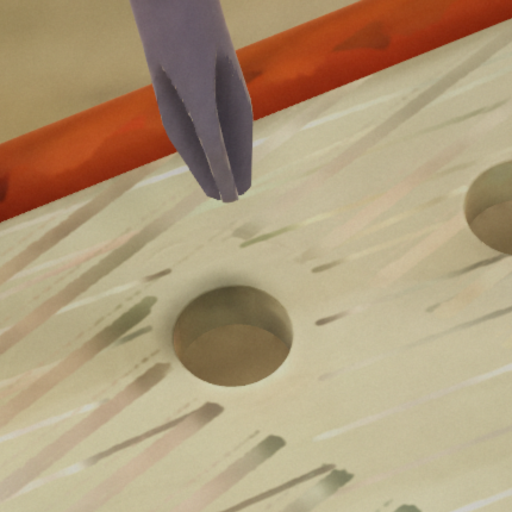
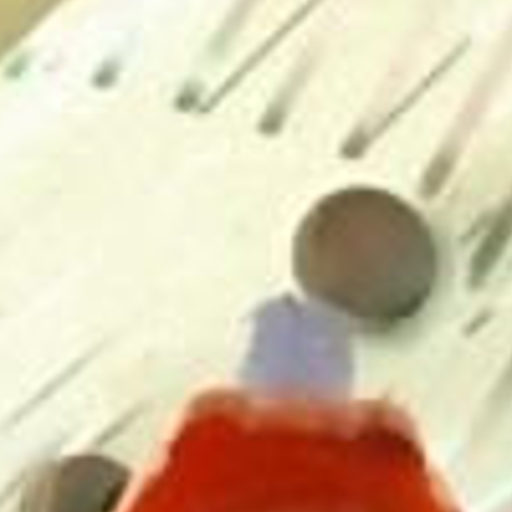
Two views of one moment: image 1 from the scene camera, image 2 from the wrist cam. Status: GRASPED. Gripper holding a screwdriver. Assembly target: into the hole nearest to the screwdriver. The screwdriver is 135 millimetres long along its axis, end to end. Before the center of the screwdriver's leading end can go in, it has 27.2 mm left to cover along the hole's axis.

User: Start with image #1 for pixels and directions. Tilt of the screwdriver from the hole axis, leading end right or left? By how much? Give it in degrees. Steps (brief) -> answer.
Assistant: Leading end at (230, 192)
20 mm back along its center line: (191, 60)
If it were straight, that would be at (219, 87)
The difference has a component of 24.5 px left
At about 9.1 px/mm, that's 24.5 / 9.1 = 2.7 mm
Its tail end leans asin(2.7 / 20) = 8° that way, so its leading end points right
Final answer: Right, 8°
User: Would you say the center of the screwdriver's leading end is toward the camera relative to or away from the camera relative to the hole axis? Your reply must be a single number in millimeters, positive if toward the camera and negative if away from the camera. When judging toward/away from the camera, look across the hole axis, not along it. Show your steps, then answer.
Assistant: Image #1: leading end at (230, 192), hole at (232, 335)
Image #2: leading end at (296, 316), hole at (361, 259)
Let g be the gap along the axis, d the offset away from image #1's camera, and s the offset to the right in image #1
s ≈ 1.5 mm
In image #1 it looks 16.5 mm out along the axis: 0.54 g + 0.84 d = 16.5
In image #2 it looks 2.1 mm across the axis (down is positive): 1.0 d - 0.04 s = 2.1
Solving: g = 27.2 mm, d = 2.2 mm
Final answer: -2.2
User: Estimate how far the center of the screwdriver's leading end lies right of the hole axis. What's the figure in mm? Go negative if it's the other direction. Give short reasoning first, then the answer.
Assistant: Leading end at (230, 192), hole at (232, 335)
Gap along the axis ≈ 27.2 mm
Pushed straight in, it lands at (243, 318)
Its miss has a component of 11.8 px right
Scale that way ≈ 8.09 px/mm
Offset = 11.8 / 8.09 = 1.5 mm
Final answer: 1.5
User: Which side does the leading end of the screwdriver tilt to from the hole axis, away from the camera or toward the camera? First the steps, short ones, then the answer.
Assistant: If it were straight, the screwdriver would be seen about 35° from end-on
It's seen about 50° from end-on
Its tail end leans 50 - 35 = 15° away from the camera, so its leading end points toward the camera
Final answer: Toward
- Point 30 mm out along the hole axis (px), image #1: (217, 195)
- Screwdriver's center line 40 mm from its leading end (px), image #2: (292, 478)
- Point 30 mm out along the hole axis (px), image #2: (294, 290)
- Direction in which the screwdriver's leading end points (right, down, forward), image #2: [0.04, -0.05, 1.00]
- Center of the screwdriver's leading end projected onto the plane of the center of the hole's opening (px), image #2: (357, 285)
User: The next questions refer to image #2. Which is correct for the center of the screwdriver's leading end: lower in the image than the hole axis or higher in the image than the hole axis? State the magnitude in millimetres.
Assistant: Lower, 2.6 mm
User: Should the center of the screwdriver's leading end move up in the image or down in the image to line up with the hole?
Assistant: Up
